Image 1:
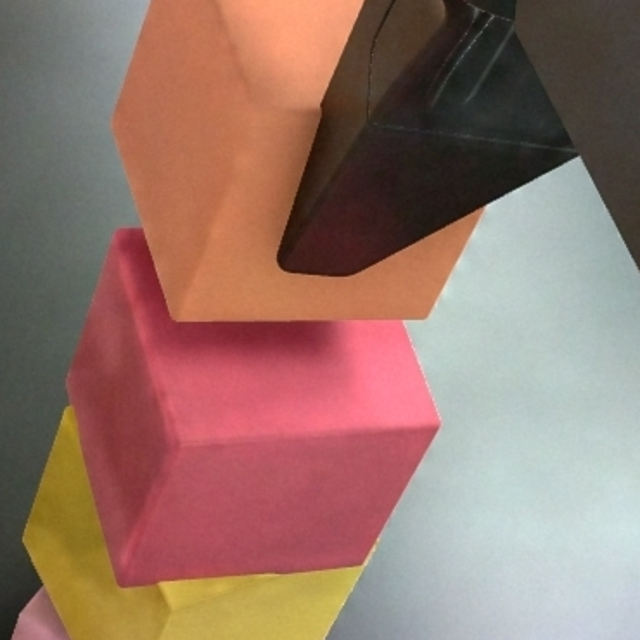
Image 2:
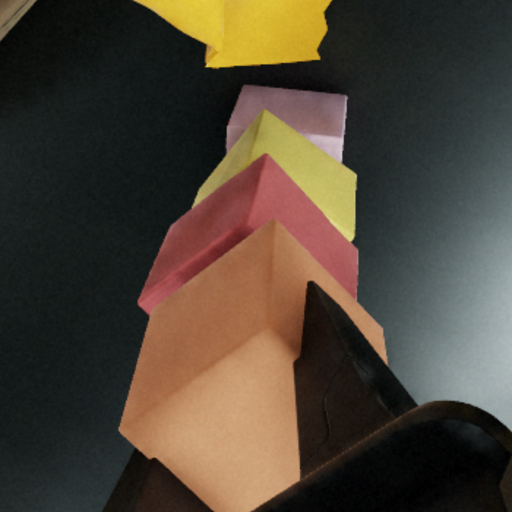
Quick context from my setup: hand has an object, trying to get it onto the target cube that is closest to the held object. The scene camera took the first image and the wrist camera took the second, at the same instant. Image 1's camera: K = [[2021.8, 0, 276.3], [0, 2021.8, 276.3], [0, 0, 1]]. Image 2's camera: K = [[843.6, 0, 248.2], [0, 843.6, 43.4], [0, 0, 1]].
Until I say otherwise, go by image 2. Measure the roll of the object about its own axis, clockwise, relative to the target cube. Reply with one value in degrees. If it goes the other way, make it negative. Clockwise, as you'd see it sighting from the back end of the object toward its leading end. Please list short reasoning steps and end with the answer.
Across its leading end, its midline runs from (205, 361) to (330, 272)
Matched to the target cube, that would run from (206, 362) to (329, 271)
So it's rolled about 1° clockwise
Answer: 1

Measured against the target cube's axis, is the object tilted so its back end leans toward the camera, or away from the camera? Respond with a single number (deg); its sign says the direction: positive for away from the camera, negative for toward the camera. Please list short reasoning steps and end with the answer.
If it were straight, the object would be seen about 37° from end-on
It's seen about 37° from end-on
Its back end leans 37 - 37 = 0°
Answer: 0

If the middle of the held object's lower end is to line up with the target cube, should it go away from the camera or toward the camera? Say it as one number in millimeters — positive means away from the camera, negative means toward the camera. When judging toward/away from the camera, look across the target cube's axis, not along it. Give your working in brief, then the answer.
Image 2: leading end at (266, 317), target cube at (243, 319)
Image 1: leading end at (265, 221), target cube at (277, 323)
Let g be the gap along the axis, d the offset away from image 2's camera, and s the offset to the right in image 2
s ≈ 4.8 mm
In image 2 it looks -1.4 mm out along the axis: 0.61 g + 0.79 d - 0.02 s = -1.4
In image 1 it looks 11.5 mm out along the axis: 0.67 g - 0.24 d + 0.7 s = 11.5
Solving: g = 9.1 mm, d = -8.6 mm
Answer: 8.6

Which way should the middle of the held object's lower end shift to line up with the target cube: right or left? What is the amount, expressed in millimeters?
Left, 4.8 mm
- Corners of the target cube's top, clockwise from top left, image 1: (111, 224), (367, 216), (447, 425), (174, 445)
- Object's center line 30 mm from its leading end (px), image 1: (339, 44)
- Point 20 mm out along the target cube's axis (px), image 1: (320, 222)
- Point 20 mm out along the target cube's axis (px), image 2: (229, 380)
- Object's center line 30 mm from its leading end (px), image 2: (259, 423)
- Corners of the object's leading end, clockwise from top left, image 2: (150, 308), (274, 214), (384, 327), (259, 412)
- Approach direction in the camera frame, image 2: [0.14, -0.32, 0.94]
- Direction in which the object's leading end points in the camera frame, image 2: [0.06, -0.32, 0.95]
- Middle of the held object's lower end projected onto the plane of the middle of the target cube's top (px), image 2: (271, 292)
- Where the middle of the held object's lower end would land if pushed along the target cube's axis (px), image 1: (247, 265)

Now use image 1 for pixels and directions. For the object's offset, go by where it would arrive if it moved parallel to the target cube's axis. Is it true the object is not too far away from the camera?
No

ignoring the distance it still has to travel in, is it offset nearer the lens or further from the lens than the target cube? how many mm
further from the lens, 7.5 mm
